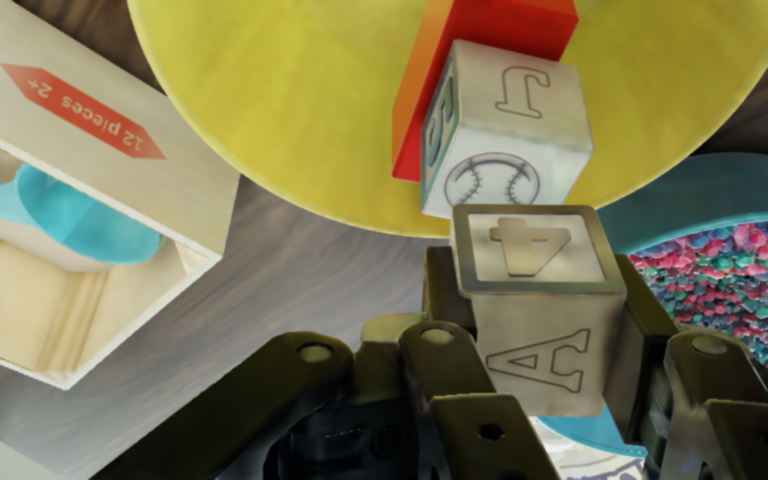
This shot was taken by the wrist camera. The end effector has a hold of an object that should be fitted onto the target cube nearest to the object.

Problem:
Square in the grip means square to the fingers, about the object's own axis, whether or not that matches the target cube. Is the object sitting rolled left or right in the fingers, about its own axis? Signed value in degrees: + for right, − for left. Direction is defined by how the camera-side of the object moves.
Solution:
-2.6
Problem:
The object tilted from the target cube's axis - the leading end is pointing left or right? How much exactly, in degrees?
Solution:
left, 4.1°
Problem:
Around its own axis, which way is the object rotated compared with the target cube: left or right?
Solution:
left
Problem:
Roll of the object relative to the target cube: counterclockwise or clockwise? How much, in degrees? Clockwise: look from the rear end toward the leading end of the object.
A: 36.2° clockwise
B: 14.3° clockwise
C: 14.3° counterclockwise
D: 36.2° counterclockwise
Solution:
C
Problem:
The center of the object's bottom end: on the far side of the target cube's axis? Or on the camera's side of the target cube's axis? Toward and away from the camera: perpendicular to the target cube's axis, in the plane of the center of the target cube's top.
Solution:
far side
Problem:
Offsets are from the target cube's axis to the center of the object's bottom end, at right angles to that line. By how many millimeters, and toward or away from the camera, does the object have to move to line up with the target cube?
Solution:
7.8 mm toward the camera.
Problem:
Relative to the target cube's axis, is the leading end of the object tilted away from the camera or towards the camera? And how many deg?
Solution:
away, 15.5°
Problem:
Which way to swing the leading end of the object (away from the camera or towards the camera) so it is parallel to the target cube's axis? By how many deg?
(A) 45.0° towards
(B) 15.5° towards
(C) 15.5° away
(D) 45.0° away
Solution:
B
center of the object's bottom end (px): [516, 264]
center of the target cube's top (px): [503, 185]
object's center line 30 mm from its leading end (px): [537, 355]
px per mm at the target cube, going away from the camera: 3.2
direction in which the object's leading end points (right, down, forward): [0.01, -0.53, 0.85]
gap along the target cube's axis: 16.6 mm
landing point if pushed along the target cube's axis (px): [510, 208]
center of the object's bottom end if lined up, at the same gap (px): [509, 241]
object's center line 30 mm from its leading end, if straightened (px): [528, 385]
